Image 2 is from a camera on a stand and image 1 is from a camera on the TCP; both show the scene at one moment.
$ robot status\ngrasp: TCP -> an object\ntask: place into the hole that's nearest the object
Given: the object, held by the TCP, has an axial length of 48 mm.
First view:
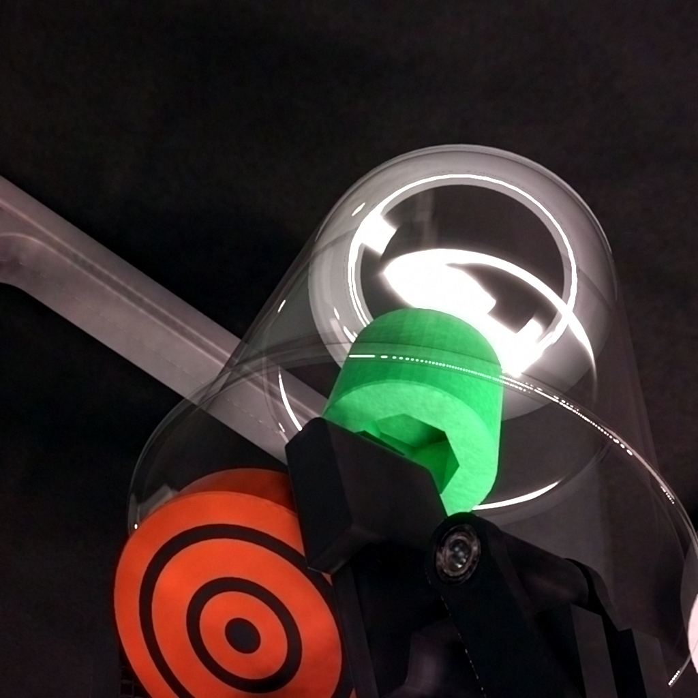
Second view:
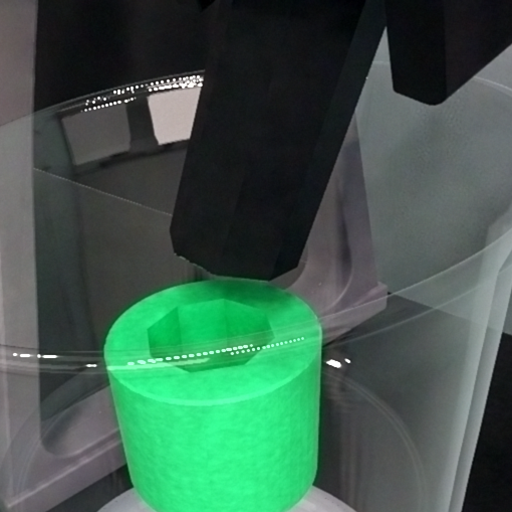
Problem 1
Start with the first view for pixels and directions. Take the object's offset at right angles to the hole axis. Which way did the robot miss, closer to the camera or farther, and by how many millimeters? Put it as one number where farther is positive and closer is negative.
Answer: -2 mm
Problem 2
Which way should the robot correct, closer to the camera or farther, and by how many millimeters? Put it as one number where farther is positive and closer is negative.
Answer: +2 mm
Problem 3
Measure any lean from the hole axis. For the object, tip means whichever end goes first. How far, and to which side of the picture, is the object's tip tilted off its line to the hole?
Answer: 10° to the right
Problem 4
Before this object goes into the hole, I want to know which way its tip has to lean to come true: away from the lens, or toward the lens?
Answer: Toward the lens
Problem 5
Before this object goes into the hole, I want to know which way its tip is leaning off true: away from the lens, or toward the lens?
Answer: Away from the lens
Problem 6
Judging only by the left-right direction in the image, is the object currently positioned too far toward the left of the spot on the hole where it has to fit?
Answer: Yes
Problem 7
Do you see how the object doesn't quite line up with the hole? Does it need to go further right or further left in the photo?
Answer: It needs to go further right.
